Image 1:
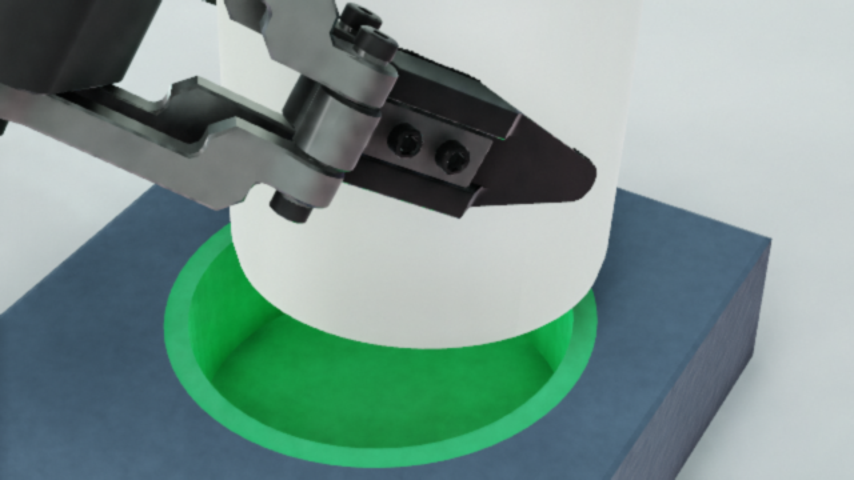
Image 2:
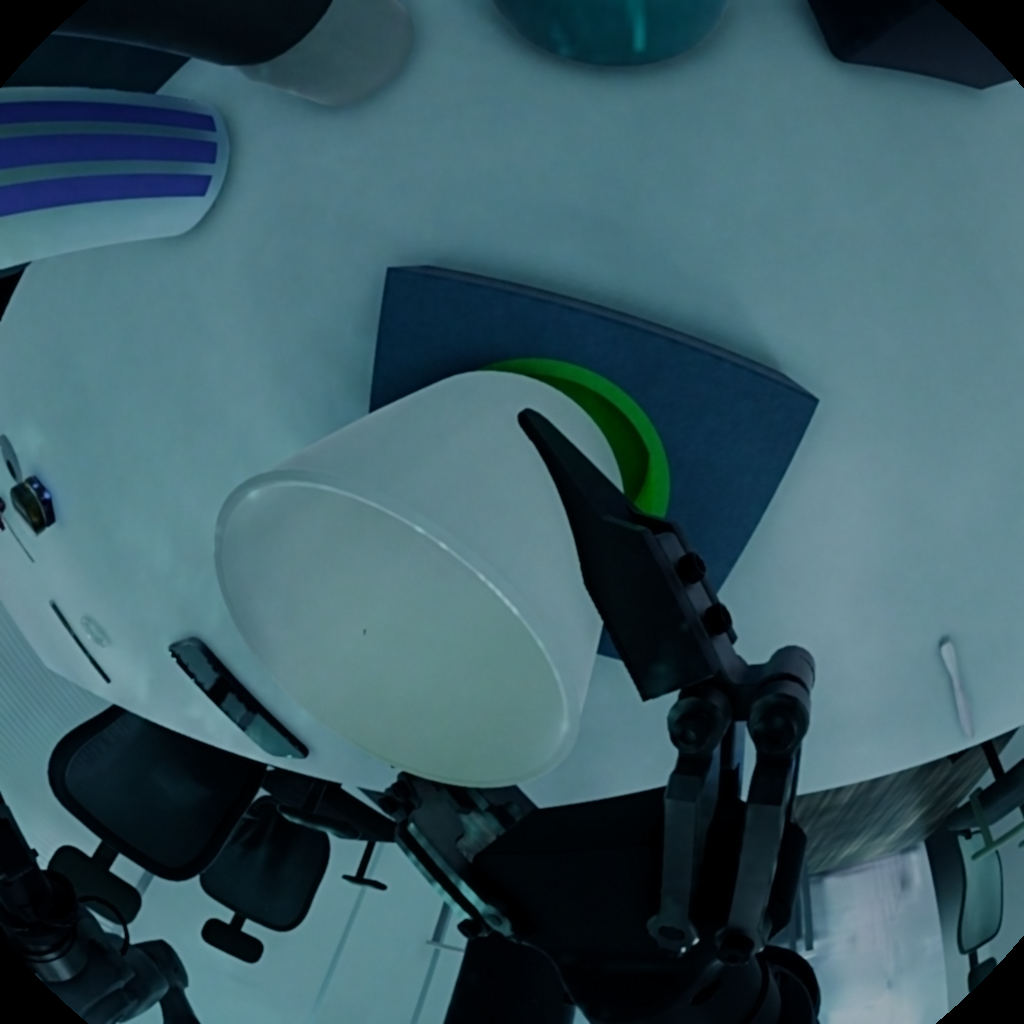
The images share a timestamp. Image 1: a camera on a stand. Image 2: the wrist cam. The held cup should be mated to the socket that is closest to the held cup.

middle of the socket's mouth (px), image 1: [380, 309]
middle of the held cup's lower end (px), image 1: [419, 245]
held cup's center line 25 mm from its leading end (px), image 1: [423, 138]
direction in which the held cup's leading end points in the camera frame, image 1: [-0.04, 0.84, 0.54]
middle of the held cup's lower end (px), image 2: [502, 488]
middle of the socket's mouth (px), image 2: [535, 490]
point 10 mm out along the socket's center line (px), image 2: [530, 504]
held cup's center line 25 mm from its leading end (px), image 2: [470, 529]
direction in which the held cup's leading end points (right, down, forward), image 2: [0.32, -0.48, 0.82]
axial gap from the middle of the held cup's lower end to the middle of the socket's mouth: 11.5 mm
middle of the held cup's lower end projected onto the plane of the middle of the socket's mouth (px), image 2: [510, 473]
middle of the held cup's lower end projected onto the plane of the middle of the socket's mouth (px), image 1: [419, 288]
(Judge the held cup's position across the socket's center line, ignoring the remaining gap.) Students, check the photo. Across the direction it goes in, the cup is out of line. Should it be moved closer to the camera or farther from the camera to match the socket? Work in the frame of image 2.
Farther
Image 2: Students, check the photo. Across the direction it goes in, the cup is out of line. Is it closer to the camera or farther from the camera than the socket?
Closer
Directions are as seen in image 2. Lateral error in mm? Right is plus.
-10.1 mm
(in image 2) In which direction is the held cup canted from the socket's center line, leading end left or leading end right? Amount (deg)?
7° right
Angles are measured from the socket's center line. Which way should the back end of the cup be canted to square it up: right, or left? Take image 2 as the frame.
It should be canted right.
